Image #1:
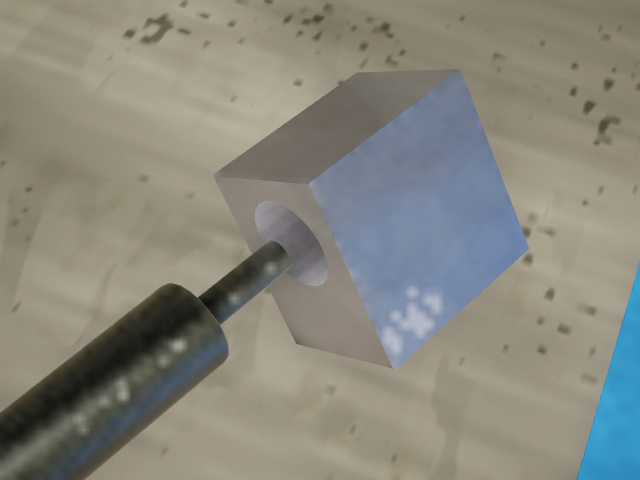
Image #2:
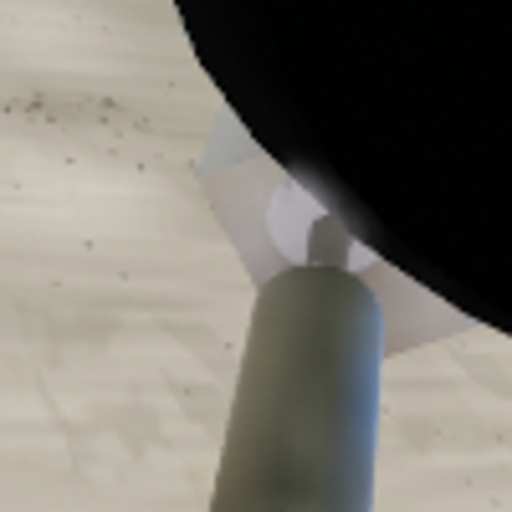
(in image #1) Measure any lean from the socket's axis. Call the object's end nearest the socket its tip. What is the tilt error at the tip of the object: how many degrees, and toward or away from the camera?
3.5° toward the camera
